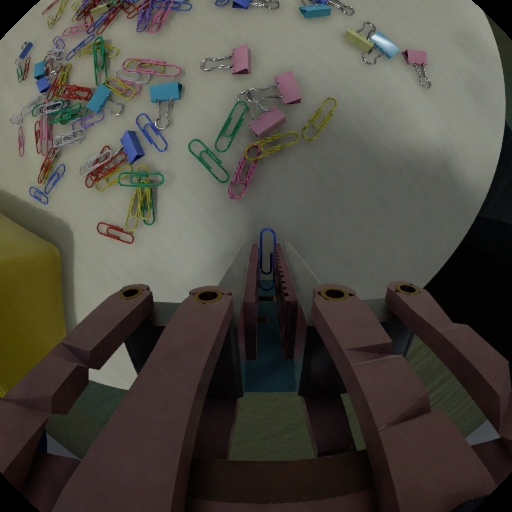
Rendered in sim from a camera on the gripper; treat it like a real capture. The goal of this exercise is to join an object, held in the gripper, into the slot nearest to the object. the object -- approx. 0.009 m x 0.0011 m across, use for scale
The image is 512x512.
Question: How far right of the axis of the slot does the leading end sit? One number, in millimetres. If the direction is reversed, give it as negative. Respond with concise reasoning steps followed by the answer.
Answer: Leading end at (266, 290), slot at (261, 298)
Gap along the axis ≈ 4.6 mm
Pushed straight in, it lands at (266, 298)
Its miss has a component of 4.5 px right
Scale that way ≈ 1.92 px/mm
Offset = 4.5 / 1.92 = 2.3 mm
Final answer: +2.3
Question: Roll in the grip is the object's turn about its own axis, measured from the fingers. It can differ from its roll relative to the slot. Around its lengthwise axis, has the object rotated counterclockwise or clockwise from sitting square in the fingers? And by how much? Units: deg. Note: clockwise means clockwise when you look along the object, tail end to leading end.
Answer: clockwise, 8°
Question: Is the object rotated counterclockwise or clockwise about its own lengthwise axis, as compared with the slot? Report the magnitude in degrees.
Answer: clockwise, 7°
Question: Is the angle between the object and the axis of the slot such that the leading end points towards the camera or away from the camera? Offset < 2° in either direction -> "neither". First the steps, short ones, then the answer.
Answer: If it were straight, the object would be seen about 65° from end-on
It's seen about 56° from end-on
Its tail end leans 65 - 56 = 9° towards the camera, so its leading end points away from the camera
Final answer: away
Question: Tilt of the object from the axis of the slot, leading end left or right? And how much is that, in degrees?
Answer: 0°
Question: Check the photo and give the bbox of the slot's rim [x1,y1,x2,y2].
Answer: [248, 296, 274, 300]
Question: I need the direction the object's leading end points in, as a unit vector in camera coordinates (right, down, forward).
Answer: [0.02, 0.90, 0.44]
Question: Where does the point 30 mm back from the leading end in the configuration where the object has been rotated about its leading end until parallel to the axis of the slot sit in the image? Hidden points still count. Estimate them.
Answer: (266, 232)
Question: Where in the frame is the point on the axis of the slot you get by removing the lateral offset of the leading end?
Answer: (261, 290)
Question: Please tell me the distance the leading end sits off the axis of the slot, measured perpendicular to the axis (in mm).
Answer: 2.3 mm
